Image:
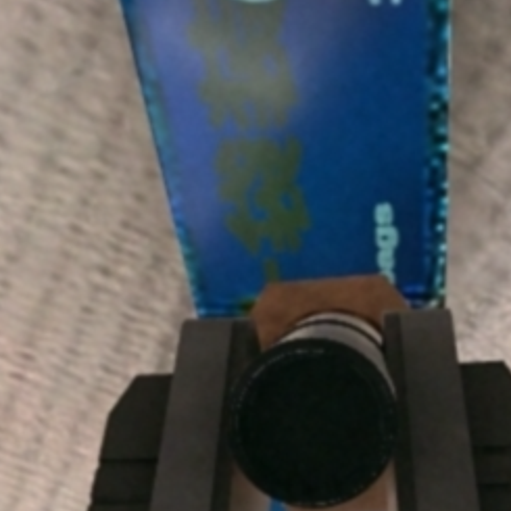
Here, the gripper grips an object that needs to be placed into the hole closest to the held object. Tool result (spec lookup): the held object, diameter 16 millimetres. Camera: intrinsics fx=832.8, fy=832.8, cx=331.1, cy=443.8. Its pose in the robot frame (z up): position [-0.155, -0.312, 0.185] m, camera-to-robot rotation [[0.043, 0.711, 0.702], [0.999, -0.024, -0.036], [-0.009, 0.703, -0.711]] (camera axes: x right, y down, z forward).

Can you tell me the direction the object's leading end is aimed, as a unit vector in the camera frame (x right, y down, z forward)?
[0.04, -0.17, 0.98]
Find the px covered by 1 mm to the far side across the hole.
6.8
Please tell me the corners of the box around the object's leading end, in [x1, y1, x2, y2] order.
[272, 313, 393, 434]
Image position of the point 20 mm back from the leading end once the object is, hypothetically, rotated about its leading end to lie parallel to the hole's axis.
(325, 309)
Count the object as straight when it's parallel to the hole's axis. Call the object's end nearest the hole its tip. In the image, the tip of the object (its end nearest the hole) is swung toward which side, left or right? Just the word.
right
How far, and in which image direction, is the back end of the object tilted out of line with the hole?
3° to the left
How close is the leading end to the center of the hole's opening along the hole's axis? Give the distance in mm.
5 mm
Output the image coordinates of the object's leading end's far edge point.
(324, 313)
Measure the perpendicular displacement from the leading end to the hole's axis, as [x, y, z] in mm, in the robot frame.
[-1.0, -0.3, -1.8]
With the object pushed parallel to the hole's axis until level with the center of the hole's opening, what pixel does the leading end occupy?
(334, 387)
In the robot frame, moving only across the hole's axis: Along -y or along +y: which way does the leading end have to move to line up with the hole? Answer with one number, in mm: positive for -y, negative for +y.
0
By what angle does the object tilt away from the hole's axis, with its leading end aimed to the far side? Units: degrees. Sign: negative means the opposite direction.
26
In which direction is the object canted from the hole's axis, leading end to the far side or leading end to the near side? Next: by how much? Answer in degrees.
26° to the far side
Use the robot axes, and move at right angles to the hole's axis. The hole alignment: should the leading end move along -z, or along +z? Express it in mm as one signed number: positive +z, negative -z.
-2
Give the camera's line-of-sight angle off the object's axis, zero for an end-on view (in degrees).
6
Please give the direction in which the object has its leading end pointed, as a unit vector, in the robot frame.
[0.57, 0.01, -0.82]
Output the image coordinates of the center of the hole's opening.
(332, 373)
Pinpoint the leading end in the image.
(333, 374)
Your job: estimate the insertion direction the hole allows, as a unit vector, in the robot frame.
[0.87, 0.00, -0.49]
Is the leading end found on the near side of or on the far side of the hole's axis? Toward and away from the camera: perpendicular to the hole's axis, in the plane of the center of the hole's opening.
Near side
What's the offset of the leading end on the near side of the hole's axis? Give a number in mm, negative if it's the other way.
2
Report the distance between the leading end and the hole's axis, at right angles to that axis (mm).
2
